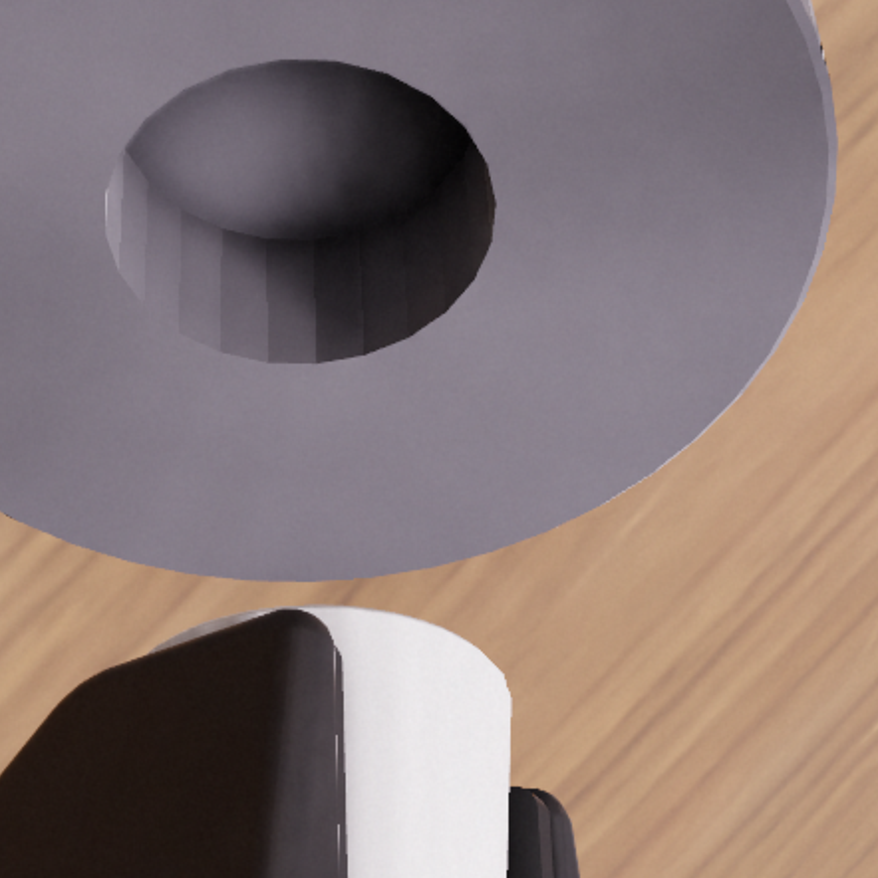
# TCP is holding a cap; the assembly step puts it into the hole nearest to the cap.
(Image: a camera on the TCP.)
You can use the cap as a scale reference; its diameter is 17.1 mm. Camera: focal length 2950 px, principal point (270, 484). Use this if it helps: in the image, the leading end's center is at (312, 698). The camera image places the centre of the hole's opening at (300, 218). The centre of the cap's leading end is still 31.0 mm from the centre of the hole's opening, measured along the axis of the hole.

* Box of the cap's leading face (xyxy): [116, 598, 510, 787]
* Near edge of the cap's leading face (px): (310, 598)
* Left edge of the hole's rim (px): (104, 223)
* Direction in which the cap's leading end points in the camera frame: [-0.01, -0.84, 0.54]
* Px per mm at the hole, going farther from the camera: 15.4
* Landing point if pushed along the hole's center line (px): (302, 243)
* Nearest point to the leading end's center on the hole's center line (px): (310, 673)
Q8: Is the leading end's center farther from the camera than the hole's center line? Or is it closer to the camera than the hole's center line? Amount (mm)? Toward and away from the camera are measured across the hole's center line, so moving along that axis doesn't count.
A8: 1.6 mm farther
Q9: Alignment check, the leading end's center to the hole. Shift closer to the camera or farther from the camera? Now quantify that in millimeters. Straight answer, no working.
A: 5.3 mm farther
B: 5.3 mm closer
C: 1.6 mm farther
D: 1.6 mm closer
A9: D
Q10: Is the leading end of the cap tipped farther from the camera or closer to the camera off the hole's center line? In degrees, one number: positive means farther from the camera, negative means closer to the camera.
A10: -13
